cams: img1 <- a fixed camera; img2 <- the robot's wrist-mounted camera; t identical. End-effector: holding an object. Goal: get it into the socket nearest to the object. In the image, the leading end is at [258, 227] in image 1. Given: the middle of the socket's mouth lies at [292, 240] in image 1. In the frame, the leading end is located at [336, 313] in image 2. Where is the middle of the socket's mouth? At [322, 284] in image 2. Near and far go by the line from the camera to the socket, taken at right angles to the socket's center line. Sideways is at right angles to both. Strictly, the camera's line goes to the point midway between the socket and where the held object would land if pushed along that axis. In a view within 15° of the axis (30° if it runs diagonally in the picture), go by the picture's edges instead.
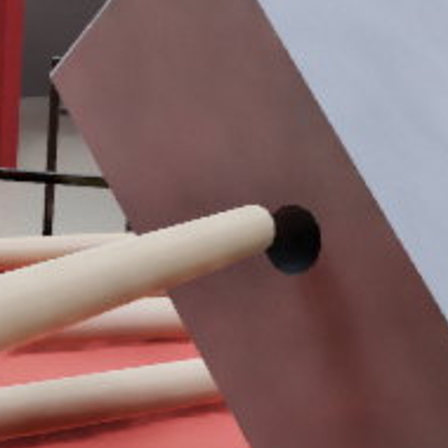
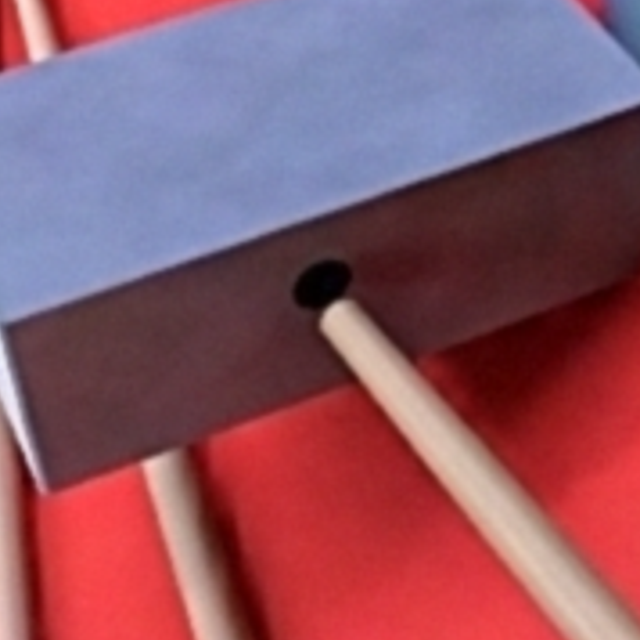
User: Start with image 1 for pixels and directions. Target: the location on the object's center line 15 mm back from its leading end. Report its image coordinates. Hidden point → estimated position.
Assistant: [150, 263]

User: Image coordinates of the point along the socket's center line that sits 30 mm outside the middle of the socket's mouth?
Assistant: [52, 283]

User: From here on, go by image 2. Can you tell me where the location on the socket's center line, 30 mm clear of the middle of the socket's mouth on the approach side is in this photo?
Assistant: [460, 499]

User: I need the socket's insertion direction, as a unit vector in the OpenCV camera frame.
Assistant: [-0.43, -0.60, 0.67]

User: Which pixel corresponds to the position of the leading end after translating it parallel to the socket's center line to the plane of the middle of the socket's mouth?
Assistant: [312, 275]

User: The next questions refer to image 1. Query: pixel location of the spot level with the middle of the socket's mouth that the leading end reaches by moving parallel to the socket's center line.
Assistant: [299, 220]

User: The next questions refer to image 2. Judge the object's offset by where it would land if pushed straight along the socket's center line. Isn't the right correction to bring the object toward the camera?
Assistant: No

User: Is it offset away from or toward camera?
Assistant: Toward

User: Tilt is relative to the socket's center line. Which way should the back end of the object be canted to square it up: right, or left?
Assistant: It should be canted left.

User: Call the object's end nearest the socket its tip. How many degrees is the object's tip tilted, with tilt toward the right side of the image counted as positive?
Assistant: -6°

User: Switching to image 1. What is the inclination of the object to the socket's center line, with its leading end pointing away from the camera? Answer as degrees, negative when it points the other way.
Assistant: +3

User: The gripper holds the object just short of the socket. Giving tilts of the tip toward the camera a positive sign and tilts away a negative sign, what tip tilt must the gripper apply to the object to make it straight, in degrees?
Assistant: +3°

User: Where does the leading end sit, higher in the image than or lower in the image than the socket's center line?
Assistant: Higher

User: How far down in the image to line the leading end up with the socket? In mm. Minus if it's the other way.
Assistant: +1.6
